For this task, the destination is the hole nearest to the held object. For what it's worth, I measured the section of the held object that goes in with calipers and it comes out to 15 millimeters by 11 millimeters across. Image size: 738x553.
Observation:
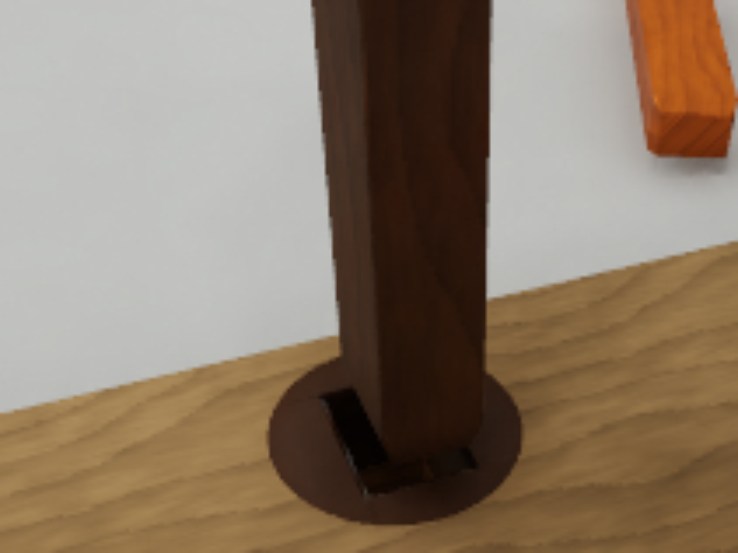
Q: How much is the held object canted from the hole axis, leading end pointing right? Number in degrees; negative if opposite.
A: 0
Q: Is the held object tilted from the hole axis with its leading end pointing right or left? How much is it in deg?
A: 0°
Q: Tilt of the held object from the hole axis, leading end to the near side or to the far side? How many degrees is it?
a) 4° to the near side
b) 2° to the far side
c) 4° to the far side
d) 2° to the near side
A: d
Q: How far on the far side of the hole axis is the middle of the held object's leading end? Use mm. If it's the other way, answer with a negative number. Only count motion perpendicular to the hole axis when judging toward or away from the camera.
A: -0.7
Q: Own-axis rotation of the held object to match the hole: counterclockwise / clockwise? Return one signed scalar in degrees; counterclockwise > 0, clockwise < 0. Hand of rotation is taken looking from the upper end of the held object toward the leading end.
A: 0
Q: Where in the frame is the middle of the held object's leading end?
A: (412, 419)
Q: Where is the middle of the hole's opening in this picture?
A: (395, 430)
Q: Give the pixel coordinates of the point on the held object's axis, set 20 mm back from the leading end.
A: (406, 268)
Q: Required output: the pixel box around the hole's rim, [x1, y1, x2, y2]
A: [322, 372, 472, 494]
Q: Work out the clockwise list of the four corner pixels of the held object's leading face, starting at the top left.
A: (351, 390), (432, 371), (475, 449), (390, 471)
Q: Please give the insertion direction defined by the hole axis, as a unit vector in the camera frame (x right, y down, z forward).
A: [-0.04, 0.68, 0.73]
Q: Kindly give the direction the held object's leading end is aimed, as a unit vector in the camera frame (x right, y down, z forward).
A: [-0.04, 0.70, 0.71]
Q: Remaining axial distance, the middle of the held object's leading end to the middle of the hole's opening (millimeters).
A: 2.3 mm
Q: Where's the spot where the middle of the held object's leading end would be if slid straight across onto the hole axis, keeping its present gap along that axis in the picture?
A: (395, 415)
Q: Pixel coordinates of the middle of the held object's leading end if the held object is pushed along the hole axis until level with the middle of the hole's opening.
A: (412, 434)
